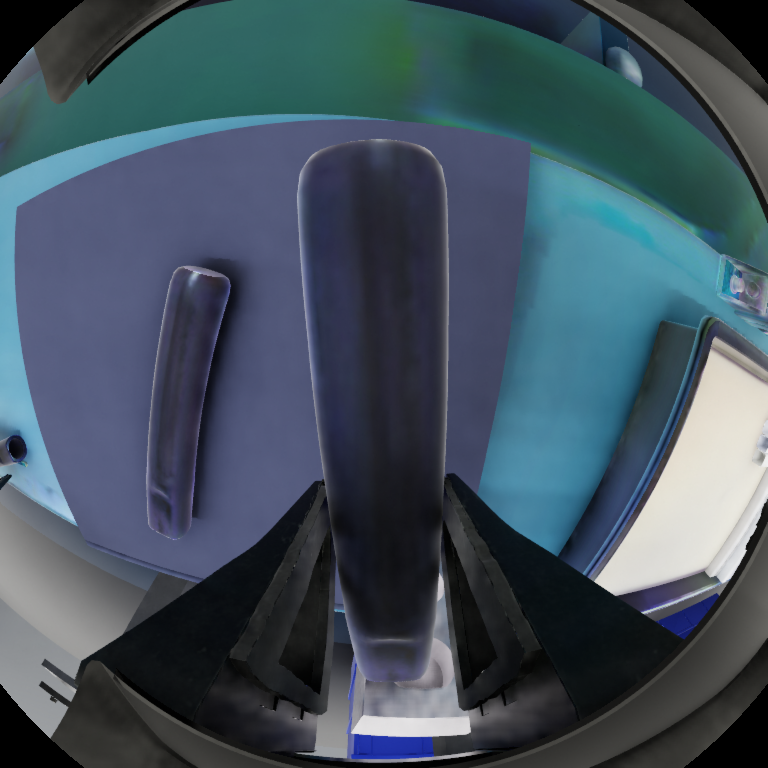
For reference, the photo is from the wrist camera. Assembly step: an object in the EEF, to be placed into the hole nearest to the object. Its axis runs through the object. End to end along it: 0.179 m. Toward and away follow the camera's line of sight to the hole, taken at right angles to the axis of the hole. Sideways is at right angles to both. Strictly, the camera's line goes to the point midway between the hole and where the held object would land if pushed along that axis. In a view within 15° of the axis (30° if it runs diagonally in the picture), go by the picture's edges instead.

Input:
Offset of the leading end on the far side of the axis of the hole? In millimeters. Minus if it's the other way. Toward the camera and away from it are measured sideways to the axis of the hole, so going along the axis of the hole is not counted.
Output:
-8
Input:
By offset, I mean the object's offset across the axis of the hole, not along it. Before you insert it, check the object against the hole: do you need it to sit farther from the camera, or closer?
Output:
Farther
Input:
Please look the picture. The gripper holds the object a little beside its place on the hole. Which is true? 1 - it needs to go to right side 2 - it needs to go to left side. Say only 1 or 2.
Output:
1
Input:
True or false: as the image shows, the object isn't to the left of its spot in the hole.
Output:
False
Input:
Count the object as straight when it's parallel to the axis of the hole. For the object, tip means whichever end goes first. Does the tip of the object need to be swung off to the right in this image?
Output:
No.
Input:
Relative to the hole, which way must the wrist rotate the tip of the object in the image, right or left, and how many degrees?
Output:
Left, 11.6 degrees
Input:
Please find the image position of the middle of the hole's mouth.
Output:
x=421, y=663
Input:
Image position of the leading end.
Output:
x=393, y=656
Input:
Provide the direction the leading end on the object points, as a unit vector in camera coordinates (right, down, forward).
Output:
[0.04, 0.95, 0.30]
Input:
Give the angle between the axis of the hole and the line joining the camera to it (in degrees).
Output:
28.8
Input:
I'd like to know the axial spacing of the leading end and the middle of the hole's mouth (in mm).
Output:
8
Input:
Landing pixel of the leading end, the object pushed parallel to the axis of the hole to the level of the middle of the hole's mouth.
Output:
x=389, y=663
